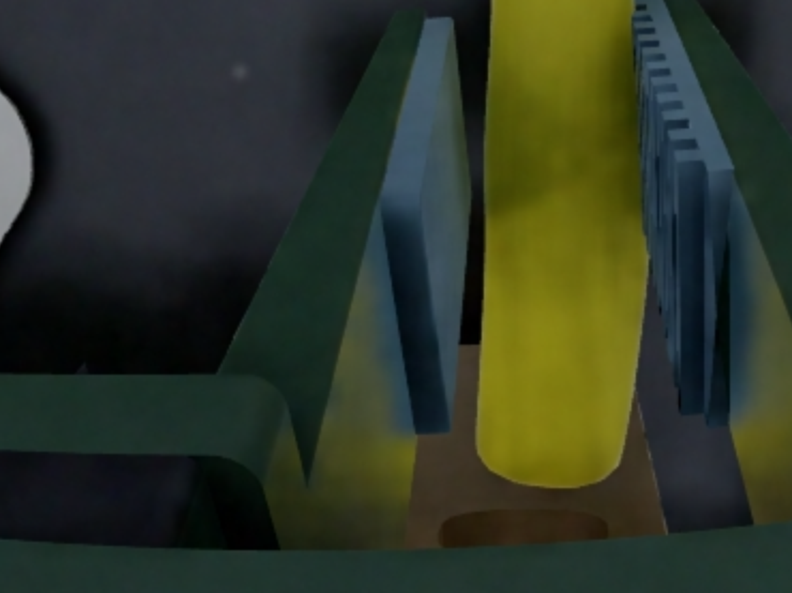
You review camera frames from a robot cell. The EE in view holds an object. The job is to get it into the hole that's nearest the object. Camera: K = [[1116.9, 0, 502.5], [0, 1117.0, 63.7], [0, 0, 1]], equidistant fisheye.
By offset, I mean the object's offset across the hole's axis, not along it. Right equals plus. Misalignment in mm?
4 mm
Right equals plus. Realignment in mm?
-4 mm
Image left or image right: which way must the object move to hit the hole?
Image left
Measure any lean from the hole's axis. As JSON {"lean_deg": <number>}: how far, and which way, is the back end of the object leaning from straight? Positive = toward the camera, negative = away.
{"lean_deg": 13.6}
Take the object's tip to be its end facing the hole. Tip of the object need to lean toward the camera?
Yes
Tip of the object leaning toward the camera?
No
